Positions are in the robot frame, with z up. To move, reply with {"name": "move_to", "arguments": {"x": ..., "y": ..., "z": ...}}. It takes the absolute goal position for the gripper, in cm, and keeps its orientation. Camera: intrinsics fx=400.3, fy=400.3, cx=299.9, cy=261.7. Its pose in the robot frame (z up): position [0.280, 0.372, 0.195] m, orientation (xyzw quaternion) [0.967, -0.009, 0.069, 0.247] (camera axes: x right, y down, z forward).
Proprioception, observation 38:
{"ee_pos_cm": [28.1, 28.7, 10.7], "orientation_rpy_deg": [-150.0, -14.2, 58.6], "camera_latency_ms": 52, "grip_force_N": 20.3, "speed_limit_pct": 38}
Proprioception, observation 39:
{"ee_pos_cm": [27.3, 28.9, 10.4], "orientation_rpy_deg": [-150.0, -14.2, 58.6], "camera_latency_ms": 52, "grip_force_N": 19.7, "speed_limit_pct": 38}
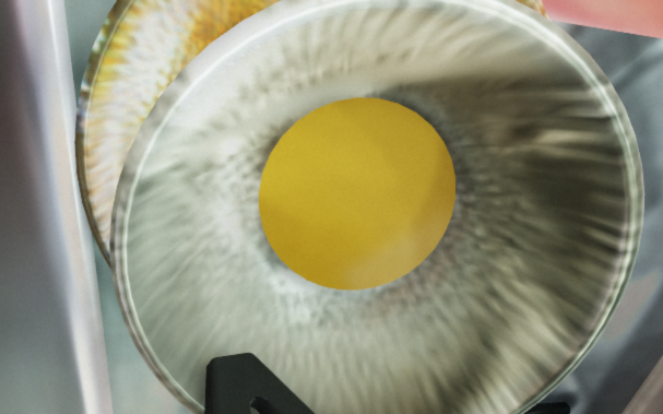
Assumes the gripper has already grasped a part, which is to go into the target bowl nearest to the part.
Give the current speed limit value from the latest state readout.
38%
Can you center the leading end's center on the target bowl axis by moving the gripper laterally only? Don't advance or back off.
{"name": "move_to", "arguments": {"x": 27.3, "y": 29.1, "z": 10.4}}
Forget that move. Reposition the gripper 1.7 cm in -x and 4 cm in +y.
{"name": "move_to", "arguments": {"x": 25.6, "y": 32.9, "z": 10.4}}
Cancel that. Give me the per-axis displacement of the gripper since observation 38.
[-0.8, 0.2, -0.3]
